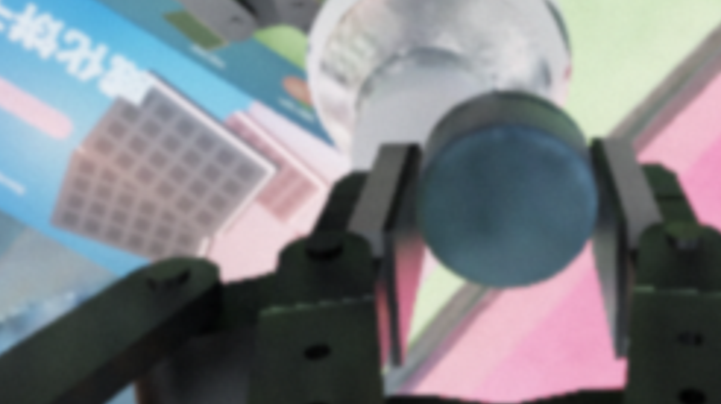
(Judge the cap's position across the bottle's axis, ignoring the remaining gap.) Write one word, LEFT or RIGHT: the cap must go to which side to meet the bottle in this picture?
LEFT

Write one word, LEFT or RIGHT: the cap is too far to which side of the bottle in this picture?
RIGHT
